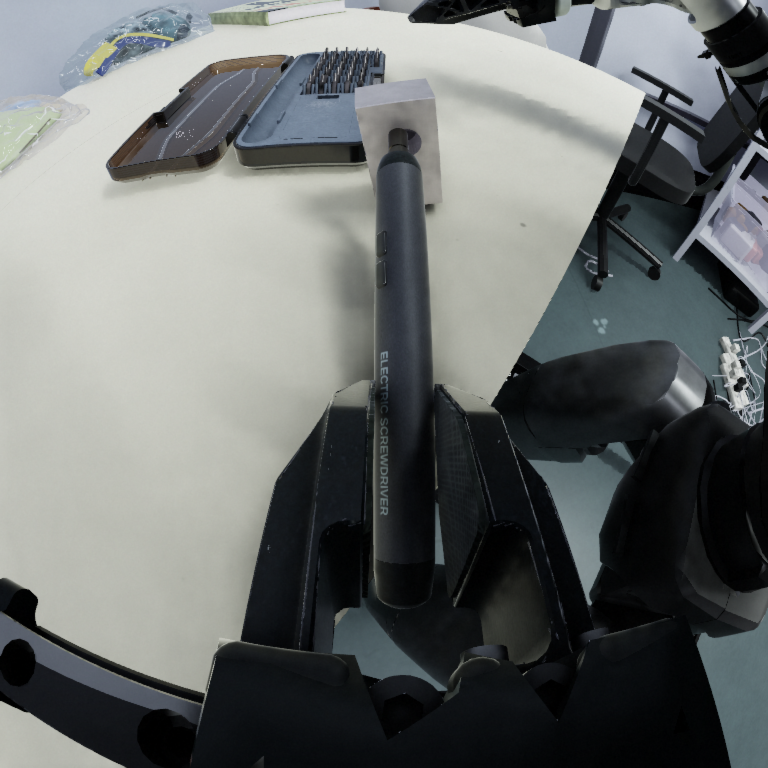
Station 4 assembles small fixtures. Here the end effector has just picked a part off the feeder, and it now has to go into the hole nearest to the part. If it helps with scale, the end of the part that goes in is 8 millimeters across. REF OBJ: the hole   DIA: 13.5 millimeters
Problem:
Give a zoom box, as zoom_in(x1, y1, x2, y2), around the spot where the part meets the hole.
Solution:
zoom_in(340, 100, 440, 200)
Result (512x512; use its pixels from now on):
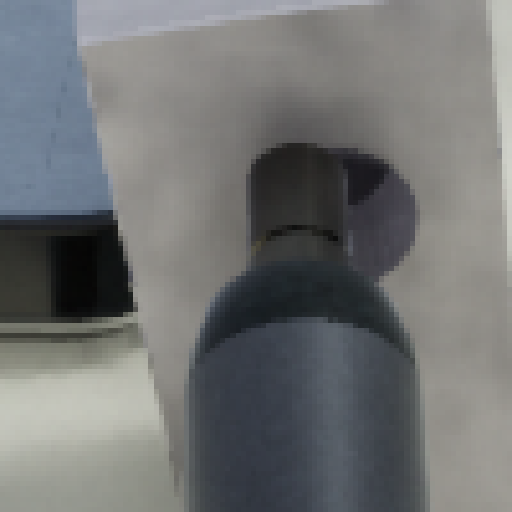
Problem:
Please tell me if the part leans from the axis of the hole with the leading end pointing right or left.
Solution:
right
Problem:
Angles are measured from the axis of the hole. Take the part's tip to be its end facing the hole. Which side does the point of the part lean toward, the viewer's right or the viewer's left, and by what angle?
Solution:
The viewer's right, 6°
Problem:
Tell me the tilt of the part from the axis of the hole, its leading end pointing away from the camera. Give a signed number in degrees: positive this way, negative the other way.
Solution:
-13
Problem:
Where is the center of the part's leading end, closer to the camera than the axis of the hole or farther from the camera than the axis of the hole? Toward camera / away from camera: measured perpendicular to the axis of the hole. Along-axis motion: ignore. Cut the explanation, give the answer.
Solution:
closer
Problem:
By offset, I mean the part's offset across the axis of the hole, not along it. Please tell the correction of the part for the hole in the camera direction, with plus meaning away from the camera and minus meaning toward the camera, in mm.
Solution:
+5.7 mm
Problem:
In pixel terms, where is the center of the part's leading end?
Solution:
(296, 176)
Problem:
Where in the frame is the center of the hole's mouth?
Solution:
(331, 222)
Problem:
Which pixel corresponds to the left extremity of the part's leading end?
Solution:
(246, 182)
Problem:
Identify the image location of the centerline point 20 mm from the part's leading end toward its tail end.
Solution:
(302, 353)
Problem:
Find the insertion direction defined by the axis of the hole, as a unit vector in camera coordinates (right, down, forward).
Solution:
[-0.06, -0.90, 0.44]
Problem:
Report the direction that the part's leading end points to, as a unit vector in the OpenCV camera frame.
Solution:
[0.00, -0.98, 0.21]
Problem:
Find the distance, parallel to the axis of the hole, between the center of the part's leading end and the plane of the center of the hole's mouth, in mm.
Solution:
1.8 mm
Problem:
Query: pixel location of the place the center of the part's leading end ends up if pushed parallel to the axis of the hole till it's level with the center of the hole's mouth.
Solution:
(294, 166)
